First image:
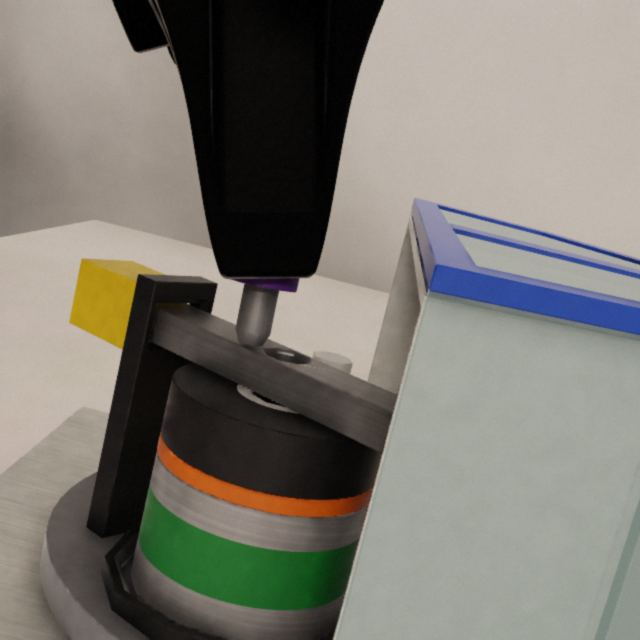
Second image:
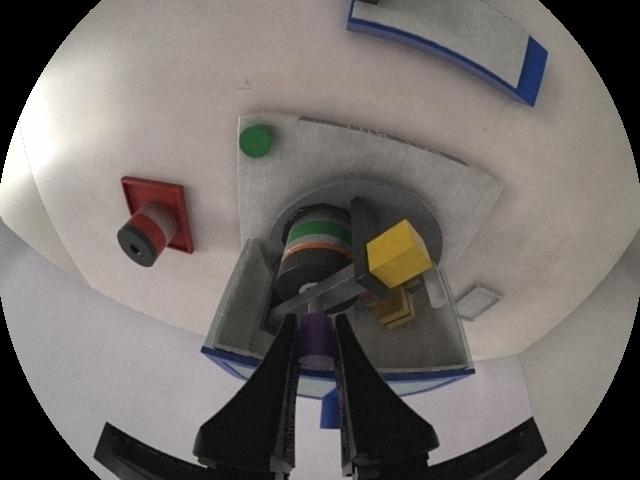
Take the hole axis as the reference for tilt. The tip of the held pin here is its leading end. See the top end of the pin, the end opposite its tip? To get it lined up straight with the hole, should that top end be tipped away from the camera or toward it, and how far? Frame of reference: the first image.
Toward the camera, 5.0 degrees.
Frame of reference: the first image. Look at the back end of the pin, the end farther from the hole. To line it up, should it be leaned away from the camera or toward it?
Toward it
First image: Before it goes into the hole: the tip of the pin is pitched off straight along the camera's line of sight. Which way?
Toward the lens
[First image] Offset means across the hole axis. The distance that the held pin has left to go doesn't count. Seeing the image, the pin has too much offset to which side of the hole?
The left
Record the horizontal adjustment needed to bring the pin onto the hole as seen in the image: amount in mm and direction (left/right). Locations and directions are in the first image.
8.9 mm right
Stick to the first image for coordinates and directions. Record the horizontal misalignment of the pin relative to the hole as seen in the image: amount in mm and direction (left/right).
8.9 mm left
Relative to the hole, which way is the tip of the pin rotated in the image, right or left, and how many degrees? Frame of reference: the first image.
Right, 1.8 degrees
